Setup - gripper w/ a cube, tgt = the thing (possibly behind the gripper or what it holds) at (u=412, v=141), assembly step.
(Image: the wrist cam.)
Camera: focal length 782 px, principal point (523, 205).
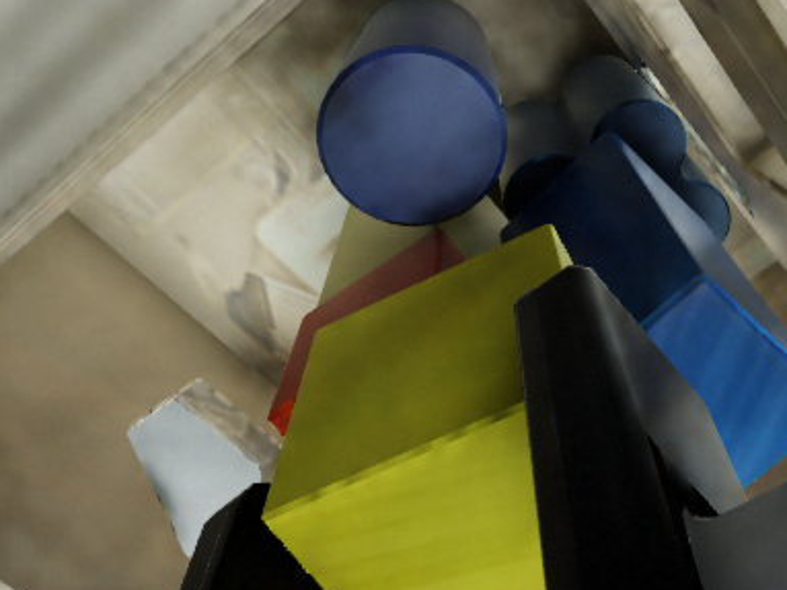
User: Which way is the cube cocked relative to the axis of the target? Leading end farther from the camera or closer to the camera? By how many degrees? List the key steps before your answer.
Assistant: If it were straight, the cube would be seen about 34° from end-on
It's seen about 37° from end-on
Its rear end leans 37 - 34 = 3° farther from the camera, so its leading end points closer to the camera
Answer: Closer, 3°
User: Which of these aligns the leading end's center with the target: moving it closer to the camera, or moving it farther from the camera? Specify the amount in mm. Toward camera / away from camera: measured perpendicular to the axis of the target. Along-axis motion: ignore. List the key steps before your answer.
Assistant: Leading end at (489, 370), target at (412, 141)
Gap along the axis ≈ 36.9 mm
Pushed straight on, it lands at (479, 238)
Its miss has a component of 95.3 px farther from the camera
Scale that way ≈ 5.97 px/mm
Offset = 95.3 / 5.97 = 16.0 mm
Answer: Closer, 16.0 mm
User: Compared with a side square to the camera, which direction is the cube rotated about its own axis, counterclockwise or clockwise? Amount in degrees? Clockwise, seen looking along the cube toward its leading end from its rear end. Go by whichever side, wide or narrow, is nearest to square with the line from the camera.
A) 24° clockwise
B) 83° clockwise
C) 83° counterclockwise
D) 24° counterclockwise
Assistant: D
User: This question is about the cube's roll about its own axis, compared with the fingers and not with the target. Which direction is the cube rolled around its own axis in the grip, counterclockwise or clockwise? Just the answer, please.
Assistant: Clockwise
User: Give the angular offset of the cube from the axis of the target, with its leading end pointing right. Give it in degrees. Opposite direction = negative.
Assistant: 0
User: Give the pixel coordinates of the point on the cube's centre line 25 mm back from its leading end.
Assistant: (499, 544)
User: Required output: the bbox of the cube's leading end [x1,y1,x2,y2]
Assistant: [313, 219, 649, 498]
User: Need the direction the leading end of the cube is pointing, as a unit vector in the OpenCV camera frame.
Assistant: [-0.07, -0.42, 0.90]
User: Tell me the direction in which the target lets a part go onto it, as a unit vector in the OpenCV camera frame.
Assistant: [-0.09, -0.38, 0.92]
